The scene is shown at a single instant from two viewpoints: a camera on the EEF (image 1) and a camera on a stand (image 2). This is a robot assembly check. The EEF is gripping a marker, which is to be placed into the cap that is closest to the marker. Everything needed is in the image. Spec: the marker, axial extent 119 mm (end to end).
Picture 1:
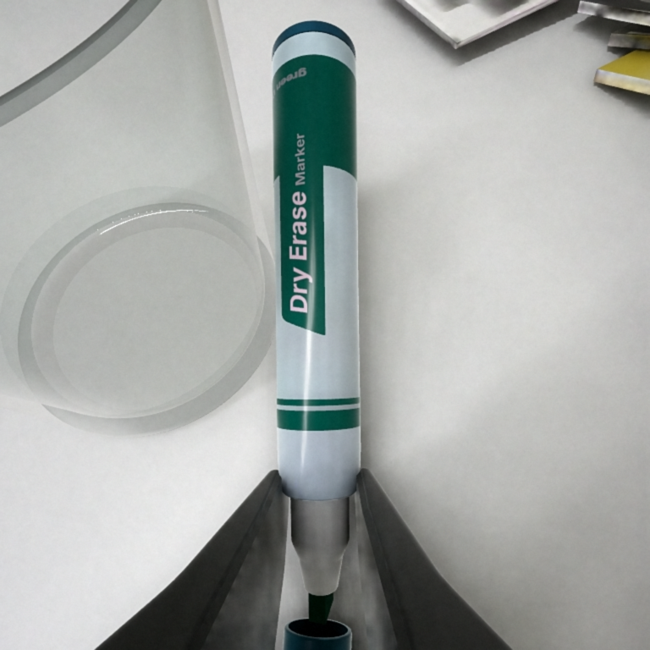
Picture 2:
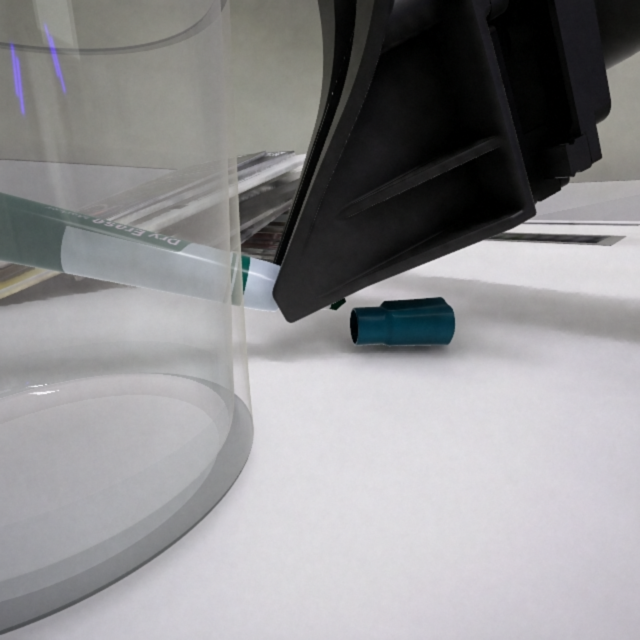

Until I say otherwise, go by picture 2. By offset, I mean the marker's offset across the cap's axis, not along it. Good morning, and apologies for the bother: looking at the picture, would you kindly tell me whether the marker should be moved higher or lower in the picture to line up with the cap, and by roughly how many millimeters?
Lower, by 9.0 mm
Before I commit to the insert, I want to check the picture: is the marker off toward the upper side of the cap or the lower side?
It's off toward the upper side in the picture.
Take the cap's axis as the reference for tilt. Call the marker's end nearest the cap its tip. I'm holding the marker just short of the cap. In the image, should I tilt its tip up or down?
Up
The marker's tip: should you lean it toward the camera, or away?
toward
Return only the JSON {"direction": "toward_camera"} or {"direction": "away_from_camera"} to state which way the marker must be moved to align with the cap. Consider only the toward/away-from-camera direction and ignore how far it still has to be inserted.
{"direction": "away_from_camera"}
